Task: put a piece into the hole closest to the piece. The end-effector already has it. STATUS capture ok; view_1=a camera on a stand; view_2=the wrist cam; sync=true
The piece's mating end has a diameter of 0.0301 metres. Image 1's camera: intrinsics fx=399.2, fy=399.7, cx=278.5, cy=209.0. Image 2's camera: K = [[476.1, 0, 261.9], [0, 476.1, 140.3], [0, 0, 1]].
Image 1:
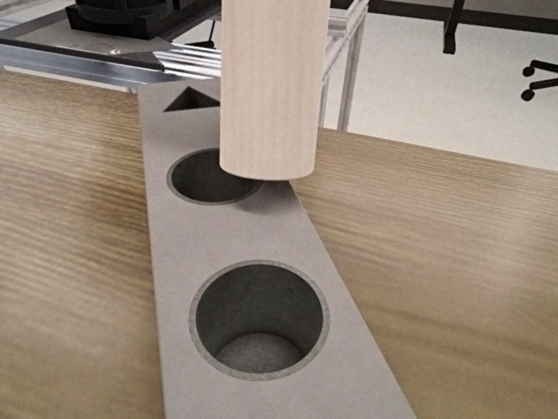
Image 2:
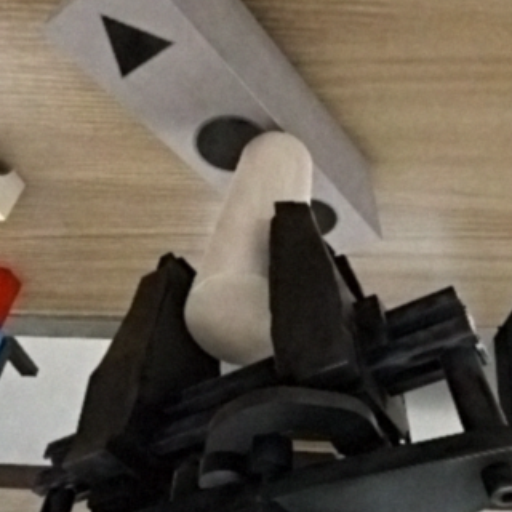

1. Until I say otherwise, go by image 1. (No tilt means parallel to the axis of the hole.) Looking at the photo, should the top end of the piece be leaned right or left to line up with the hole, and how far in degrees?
Left, 4°

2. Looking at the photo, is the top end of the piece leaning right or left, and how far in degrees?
Right, 4°

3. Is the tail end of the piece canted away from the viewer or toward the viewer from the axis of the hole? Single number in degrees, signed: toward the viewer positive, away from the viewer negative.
-19

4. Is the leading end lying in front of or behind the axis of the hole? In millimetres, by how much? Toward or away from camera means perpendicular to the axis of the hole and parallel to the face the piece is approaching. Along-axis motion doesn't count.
In front, 9 mm
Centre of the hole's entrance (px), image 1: [216, 174]
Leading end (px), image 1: [266, 167]
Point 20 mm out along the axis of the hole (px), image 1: [211, 122]
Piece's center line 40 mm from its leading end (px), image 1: [274, 31]
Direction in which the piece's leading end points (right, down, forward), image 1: [-0.06, 0.93, 0.35]
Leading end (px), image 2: [276, 164]
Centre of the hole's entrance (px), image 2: [232, 145]
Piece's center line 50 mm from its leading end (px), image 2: [261, 230]
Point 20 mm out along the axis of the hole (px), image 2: [227, 179]
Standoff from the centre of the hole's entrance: 9 mm
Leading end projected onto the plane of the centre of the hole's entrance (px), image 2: [276, 150]
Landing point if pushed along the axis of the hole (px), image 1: [266, 189]

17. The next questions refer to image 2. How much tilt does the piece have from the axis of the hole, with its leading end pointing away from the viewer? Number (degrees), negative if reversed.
19

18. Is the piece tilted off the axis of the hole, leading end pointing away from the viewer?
Yes

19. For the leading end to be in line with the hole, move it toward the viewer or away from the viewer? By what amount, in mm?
0 mm
